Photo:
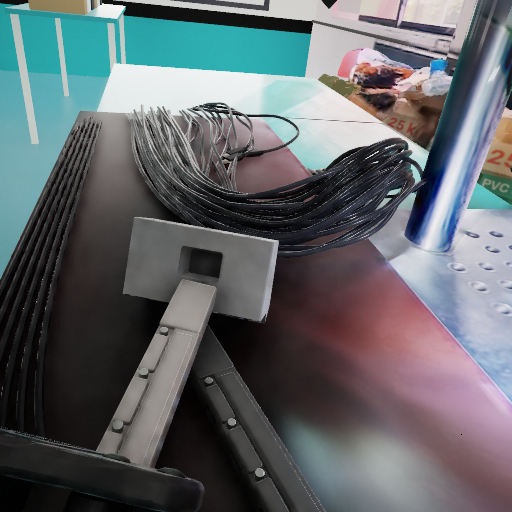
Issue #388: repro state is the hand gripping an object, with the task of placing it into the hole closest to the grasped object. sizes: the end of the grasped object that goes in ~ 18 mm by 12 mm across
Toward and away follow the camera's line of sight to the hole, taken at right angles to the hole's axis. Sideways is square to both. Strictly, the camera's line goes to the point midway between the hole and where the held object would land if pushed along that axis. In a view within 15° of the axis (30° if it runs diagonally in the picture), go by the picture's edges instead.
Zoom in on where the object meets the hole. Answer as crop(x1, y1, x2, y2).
crop(100, 240, 280, 420)
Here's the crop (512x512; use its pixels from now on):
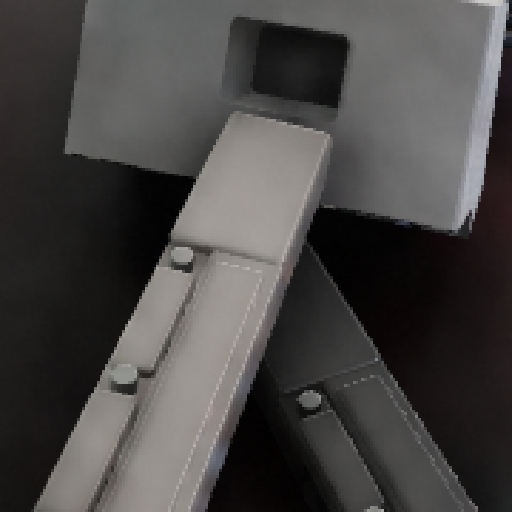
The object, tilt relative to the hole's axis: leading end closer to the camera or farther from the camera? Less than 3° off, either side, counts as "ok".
Closer
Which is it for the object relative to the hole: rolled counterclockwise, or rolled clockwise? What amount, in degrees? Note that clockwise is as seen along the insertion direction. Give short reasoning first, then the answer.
Across its leading end, its midline runs from x=229, y=134 to x=330, y=158
Matched to the hole, that would run from x=229, y=138 to x=330, y=155
So it's rolled about 5° clockwise
So: 5° clockwise
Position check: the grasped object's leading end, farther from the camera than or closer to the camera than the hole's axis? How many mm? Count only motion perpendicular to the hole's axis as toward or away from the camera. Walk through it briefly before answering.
Leading end at x=279, y=146, hole at x=283, y=69
Gap along the axis ≈ 3.3 mm
Pushed straight in, it lands at x=285, y=144
Its miss has a component of 25.8 px farther from the camera
Scale that way ≈ 5.52 px/mm
Offset = 25.8 / 5.52 = 4.7 mm
So: 4.7 mm farther
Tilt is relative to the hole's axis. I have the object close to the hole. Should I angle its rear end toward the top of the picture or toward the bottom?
Top
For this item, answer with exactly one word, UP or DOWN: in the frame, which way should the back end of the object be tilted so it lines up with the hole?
UP
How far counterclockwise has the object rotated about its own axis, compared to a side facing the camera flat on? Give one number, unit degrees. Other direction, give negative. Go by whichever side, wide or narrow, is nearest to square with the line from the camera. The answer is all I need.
12
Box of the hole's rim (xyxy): [218, 14, 350, 124]
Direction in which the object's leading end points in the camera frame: [0.15, -0.53, 0.83]
